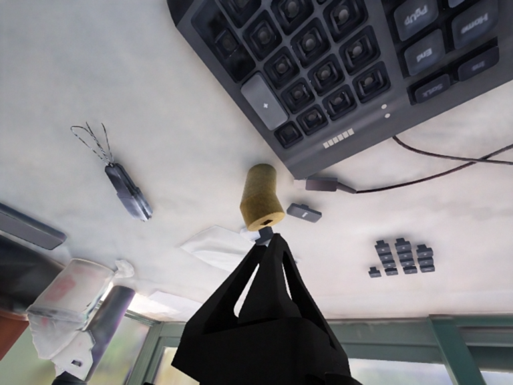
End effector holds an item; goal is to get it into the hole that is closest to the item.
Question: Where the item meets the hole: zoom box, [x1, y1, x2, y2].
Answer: [220, 170, 320, 270]
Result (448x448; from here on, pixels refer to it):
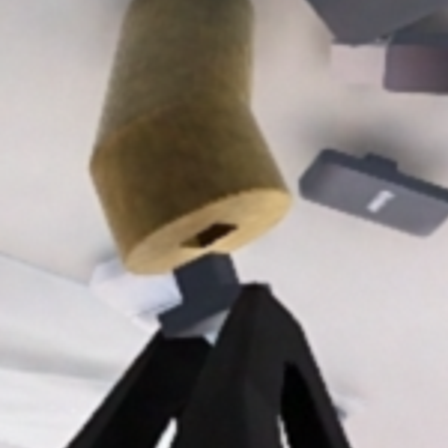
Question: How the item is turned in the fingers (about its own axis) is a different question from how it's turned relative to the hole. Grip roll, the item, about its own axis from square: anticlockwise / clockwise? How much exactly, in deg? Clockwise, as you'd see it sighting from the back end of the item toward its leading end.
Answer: Can't tell exactly from this view: somewhere between 20° clockwise and 10° anticlockwise. I'd look again from closer, or from another side.
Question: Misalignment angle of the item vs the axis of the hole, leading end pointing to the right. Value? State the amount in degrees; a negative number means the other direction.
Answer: 3
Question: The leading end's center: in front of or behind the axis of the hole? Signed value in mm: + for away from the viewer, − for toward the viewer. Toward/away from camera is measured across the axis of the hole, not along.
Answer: -4.4
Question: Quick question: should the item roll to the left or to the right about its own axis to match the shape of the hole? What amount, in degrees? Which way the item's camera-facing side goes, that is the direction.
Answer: Can't tell exactly from this view: somewhere between 14° left and 16° right. I'd look again from closer, or from another side.
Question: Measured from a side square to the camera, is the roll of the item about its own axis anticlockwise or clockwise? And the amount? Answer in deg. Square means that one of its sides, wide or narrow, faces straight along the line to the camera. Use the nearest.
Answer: Hard to tell from this view: somewhere between 22° anticlockwise and 52° anticlockwise. I'd look again from closer, or from another side.
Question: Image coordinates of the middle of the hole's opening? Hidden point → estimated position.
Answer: (209, 236)
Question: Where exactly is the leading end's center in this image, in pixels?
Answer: (201, 261)
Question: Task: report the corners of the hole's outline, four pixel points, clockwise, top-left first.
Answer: (176, 246), (216, 222), (241, 226), (202, 249)
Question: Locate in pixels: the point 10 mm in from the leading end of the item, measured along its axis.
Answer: (219, 314)
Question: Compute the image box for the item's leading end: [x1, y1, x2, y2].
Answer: [170, 251, 231, 270]
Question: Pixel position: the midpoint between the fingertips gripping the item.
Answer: (232, 320)
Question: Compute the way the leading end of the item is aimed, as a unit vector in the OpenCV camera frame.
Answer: [-0.31, -0.87, 0.38]
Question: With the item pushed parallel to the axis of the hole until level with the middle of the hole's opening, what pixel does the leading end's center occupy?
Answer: (190, 236)
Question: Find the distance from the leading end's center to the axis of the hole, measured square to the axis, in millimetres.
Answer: 5.5
